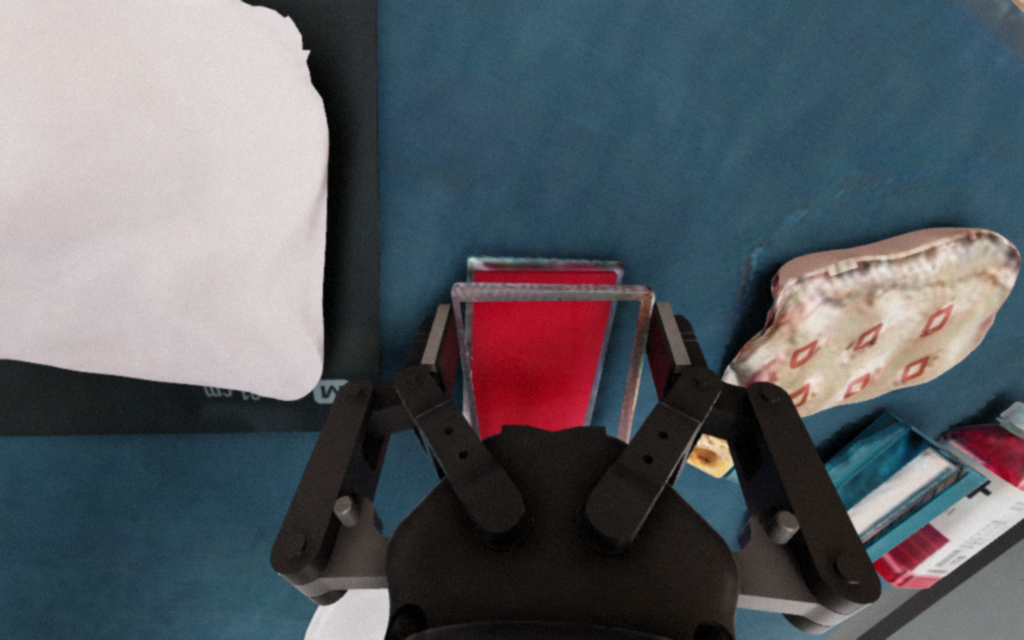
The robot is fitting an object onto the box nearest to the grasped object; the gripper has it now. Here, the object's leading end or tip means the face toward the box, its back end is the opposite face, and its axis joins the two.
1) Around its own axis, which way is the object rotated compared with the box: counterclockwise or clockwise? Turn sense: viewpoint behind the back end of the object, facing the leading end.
counterclockwise

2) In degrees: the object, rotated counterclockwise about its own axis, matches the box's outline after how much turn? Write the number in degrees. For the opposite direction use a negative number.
-7.7

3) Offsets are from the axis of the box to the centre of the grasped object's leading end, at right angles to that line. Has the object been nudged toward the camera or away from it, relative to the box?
Toward it

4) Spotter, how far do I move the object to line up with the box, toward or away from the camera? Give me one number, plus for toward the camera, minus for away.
-3 mm

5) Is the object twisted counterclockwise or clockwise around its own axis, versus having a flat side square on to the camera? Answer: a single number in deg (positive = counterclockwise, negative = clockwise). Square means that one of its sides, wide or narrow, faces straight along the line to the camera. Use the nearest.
-2.0

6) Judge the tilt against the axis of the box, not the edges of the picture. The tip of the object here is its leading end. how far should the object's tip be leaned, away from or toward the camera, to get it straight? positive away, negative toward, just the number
+1.5°

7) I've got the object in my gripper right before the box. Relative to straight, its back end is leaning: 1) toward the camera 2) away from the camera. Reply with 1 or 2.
2

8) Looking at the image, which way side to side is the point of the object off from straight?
Right

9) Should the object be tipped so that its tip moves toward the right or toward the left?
Its tip should move toward the left.

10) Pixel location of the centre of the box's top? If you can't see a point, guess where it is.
(536,369)

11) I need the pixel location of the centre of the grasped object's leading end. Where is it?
(550,396)

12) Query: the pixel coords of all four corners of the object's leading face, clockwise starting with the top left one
(451,282), (657,280), (620,475), (480,472)

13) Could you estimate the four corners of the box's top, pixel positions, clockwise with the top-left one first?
(474,272), (618,273), (581,440), (467,449)

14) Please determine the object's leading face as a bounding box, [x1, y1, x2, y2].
[451, 280, 657, 475]

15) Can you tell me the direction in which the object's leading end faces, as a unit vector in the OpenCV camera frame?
[0.05, -0.58, 0.81]

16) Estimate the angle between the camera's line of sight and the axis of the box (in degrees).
38.7

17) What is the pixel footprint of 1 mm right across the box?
1.8

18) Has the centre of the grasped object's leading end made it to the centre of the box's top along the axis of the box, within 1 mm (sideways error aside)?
no

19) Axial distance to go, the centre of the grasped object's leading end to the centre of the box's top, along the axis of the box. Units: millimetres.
28 mm

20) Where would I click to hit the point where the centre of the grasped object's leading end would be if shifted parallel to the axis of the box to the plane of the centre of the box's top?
(537,363)
